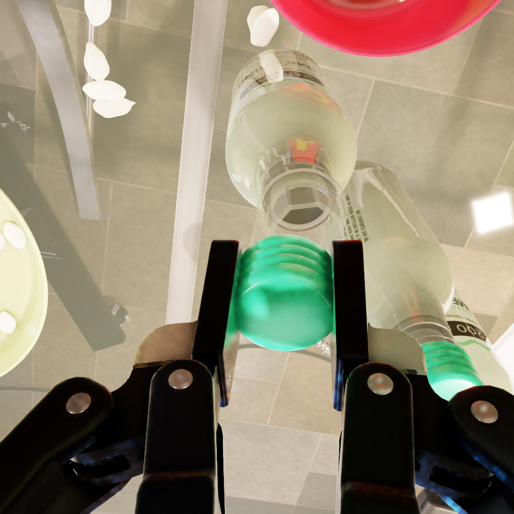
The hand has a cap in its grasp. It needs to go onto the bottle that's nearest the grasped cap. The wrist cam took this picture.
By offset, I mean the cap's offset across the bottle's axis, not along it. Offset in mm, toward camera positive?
-8.1 mm

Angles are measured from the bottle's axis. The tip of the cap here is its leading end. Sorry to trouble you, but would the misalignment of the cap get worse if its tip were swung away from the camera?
No

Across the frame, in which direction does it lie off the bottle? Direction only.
left

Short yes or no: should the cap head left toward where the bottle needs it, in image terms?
No

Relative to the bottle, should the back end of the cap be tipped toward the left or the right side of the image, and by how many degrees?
Toward the right side, 6 degrees

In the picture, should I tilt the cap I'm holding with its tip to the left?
Yes
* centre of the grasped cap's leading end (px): (286, 272)
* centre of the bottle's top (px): (306, 237)
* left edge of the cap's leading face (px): (237, 276)
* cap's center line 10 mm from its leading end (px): (284, 298)
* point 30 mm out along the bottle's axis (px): (319, 302)
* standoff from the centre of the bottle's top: 2.7 mm
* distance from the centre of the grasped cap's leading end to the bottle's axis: 10.5 mm
